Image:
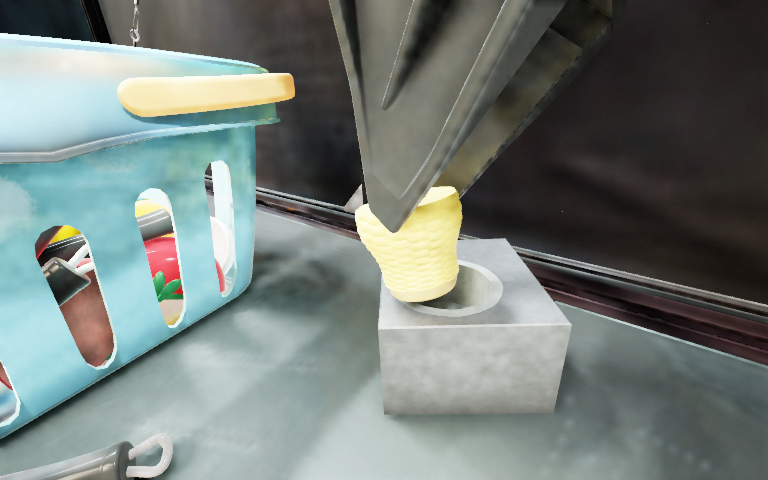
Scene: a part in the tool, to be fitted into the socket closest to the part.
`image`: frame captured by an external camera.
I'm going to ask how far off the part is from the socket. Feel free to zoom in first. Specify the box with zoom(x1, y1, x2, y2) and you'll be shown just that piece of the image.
zoom(280, 150, 530, 400)
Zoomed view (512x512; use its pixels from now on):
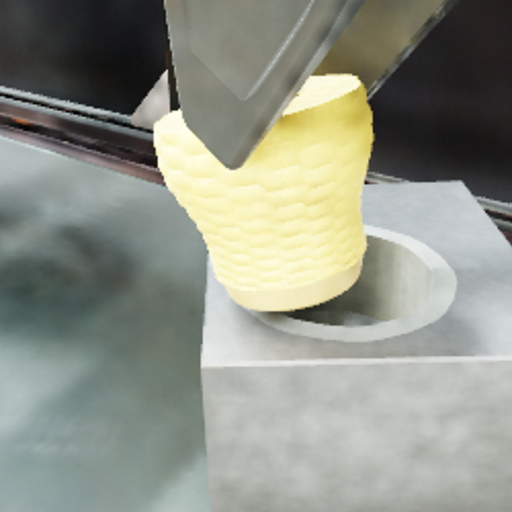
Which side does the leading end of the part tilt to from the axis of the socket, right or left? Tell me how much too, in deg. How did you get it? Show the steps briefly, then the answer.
Leading end at x=294, y=280
20 mm back along its center line: x=273, y=181
If it were straight, that would be at x=294, y=184
The difference has a component of 21.9 px left
At about 5.57 px/mm, that's 21.9 / 5.57 = 3.9 mm
Its upper end leans asin(3.9 / 20) = 11° that way, so its leading end points right
=> 11° right
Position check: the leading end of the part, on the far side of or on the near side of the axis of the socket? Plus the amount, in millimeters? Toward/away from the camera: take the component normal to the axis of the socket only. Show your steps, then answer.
Leading end at x=294, y=280, socket at x=337, y=272
Gap along the axis ≈ 4.0 mm
Pushed straight in, it lands at x=294, y=298
Its miss has a component of 27.4 px to the near side
Scale that way ≈ 2.68 px/mm
Offset = 27.4 / 2.68 = 10.2 mm
=> 10.2 mm to the near side
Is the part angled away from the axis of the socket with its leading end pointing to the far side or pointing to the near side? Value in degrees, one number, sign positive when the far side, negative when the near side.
-6
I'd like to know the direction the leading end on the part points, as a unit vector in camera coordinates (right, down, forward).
[0.23, 0.94, 0.26]
